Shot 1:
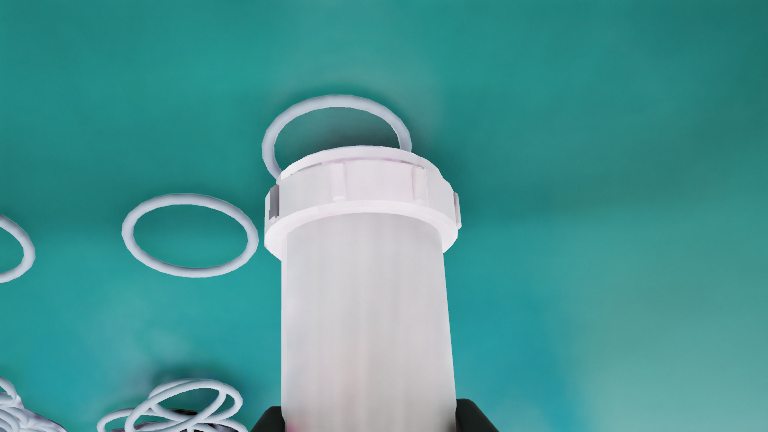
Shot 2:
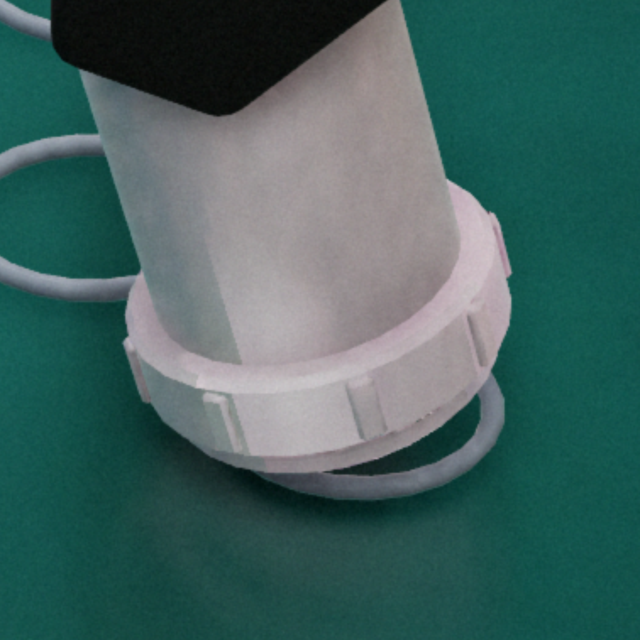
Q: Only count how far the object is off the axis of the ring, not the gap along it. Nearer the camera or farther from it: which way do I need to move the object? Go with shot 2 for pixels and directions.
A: Farther from it.
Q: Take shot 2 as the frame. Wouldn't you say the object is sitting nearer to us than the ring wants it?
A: Yes
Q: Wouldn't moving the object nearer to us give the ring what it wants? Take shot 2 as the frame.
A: No
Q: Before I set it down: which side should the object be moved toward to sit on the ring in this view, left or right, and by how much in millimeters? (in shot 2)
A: Right, 1.6 millimeters
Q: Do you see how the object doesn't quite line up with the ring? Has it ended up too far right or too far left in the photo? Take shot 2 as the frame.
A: It's ended up too far left.
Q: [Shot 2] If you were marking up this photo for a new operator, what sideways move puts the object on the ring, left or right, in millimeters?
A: Right, 1.6 mm
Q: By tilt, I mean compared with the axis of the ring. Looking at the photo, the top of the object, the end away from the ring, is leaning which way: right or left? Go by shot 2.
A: left
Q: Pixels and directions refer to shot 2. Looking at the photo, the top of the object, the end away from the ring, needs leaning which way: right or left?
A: right
